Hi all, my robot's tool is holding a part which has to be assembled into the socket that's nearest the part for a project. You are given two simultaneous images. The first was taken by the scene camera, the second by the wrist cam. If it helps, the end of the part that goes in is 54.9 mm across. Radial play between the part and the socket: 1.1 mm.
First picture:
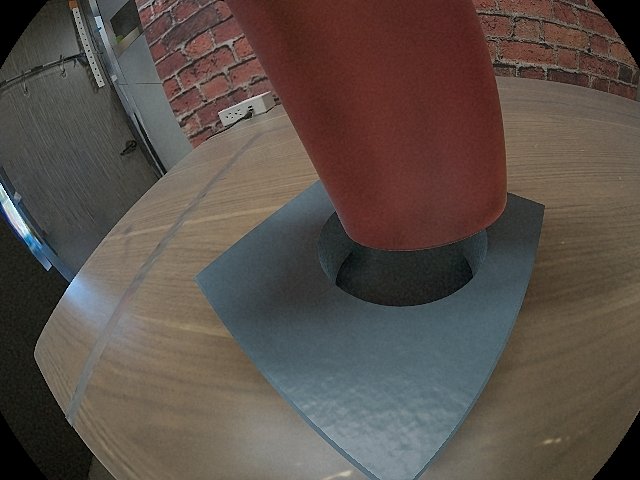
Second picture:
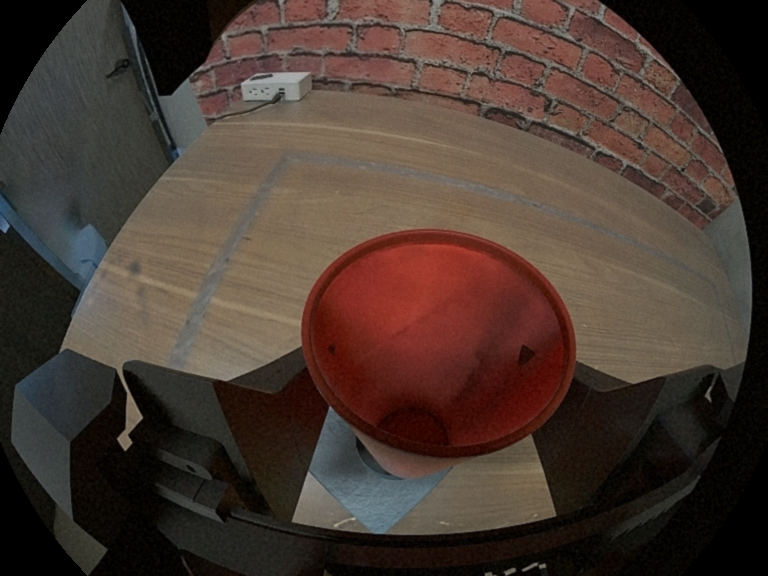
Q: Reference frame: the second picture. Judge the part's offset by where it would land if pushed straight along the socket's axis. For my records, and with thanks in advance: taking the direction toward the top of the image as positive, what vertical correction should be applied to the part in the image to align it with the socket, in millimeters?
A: +0.9 mm
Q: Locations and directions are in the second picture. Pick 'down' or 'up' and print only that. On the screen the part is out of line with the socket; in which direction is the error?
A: down
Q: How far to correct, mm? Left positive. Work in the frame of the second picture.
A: 7.6 mm
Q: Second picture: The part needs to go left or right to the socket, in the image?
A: Left
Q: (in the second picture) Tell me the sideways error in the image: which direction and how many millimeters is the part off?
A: Right, 7.6 mm
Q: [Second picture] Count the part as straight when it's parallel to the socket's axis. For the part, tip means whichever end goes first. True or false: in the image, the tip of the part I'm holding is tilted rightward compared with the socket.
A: True
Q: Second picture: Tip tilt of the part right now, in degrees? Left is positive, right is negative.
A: -6°
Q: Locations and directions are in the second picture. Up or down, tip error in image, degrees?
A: Down 16°
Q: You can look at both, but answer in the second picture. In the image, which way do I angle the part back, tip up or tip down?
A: Tip up
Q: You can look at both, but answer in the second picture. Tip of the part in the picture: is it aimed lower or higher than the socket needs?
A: lower
